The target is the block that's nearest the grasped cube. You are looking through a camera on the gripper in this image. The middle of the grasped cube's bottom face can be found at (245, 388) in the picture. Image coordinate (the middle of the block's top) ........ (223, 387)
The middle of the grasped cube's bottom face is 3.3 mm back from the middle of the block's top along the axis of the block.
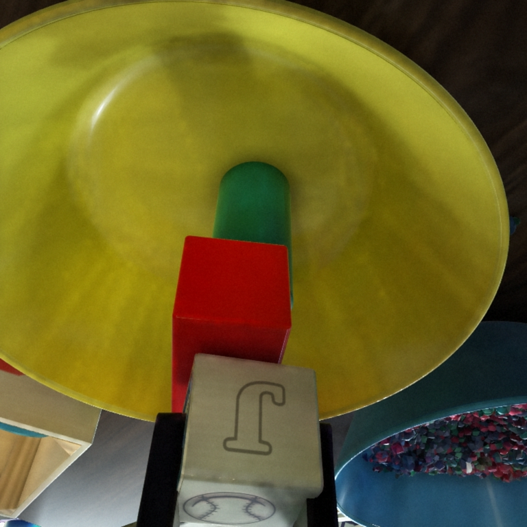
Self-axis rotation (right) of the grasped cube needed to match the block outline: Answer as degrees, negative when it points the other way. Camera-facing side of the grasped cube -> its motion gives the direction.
-5.1

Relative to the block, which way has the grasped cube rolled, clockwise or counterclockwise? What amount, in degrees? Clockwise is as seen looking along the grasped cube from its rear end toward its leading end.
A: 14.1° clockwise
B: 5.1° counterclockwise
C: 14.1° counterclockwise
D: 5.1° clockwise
D

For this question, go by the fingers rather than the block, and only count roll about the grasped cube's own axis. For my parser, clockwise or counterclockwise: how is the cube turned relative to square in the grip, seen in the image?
clockwise

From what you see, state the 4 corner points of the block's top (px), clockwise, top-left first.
(170, 314), (293, 326), (260, 440), (170, 433)

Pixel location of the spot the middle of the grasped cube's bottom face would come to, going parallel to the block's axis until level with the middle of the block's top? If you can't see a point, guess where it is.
(245, 377)

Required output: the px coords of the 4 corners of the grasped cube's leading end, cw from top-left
(195, 349), (315, 366), (285, 420), (182, 408)

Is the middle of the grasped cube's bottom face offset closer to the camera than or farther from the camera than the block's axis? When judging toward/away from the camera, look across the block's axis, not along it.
closer

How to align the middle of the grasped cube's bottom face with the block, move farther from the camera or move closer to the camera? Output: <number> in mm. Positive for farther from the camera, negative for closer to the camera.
6

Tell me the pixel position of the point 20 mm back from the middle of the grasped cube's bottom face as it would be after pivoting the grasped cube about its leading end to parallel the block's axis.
(241, 461)

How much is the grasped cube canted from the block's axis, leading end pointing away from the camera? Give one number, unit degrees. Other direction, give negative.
-1.0

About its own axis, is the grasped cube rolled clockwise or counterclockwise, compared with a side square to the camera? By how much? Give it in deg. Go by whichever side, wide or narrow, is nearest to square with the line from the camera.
10.0° clockwise
